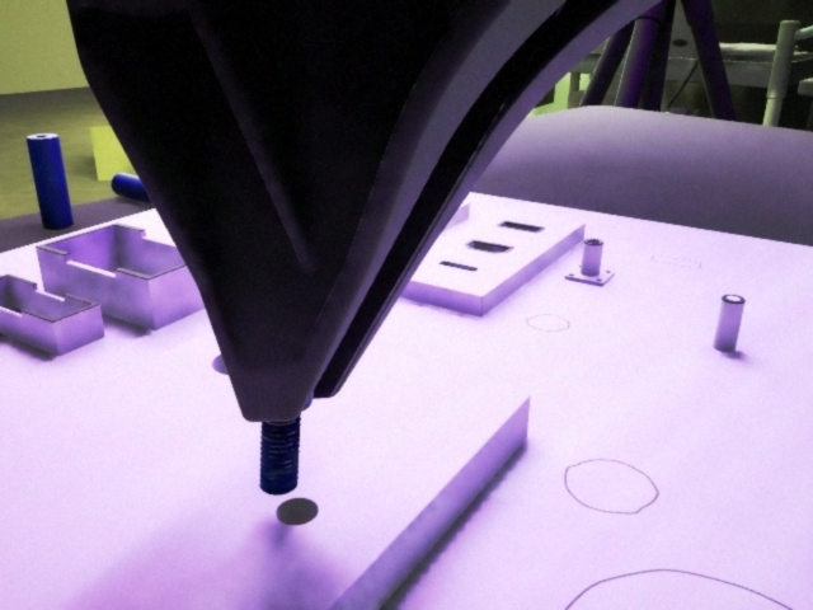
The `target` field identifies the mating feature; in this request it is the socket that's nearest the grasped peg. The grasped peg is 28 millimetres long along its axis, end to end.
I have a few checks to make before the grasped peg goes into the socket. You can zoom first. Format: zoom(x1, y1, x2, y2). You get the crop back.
zoom(190, 360, 370, 540)
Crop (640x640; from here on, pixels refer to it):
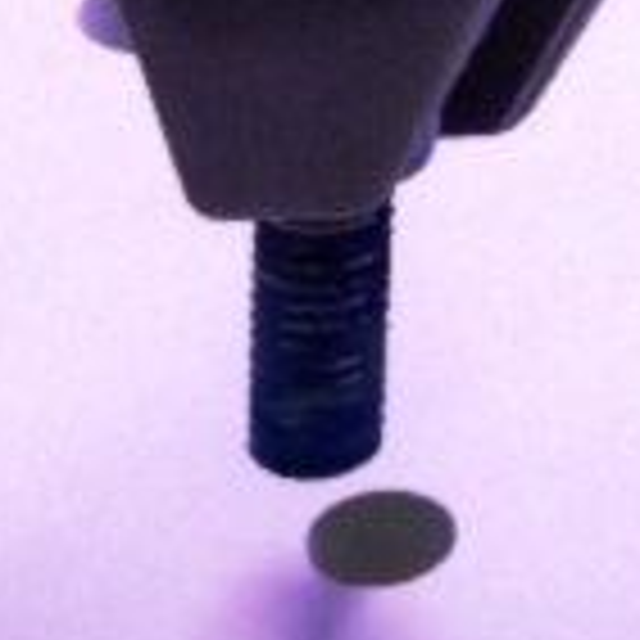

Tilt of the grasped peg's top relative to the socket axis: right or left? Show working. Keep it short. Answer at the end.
Lower end at (315, 445)
10 mm back along its center line: (320, 299)
If it were straight, that would be at (305, 303)
The difference has a component of 15.5 px right
At about 17.64 px/mm, that's 15.5 / 17.64 = 0.9 mm
Its top leans asin(0.9 / 10) = 5° that way, so its lower end points left
Answer: Right
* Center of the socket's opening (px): (381, 536)
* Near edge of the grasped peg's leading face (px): (317, 485)
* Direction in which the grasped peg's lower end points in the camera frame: [-0.09, 0.93, 0.34]
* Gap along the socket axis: 7.0 mm
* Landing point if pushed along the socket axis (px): (322, 541)
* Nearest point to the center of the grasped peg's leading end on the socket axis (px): (375, 440)
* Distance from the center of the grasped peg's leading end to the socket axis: 3.5 mm
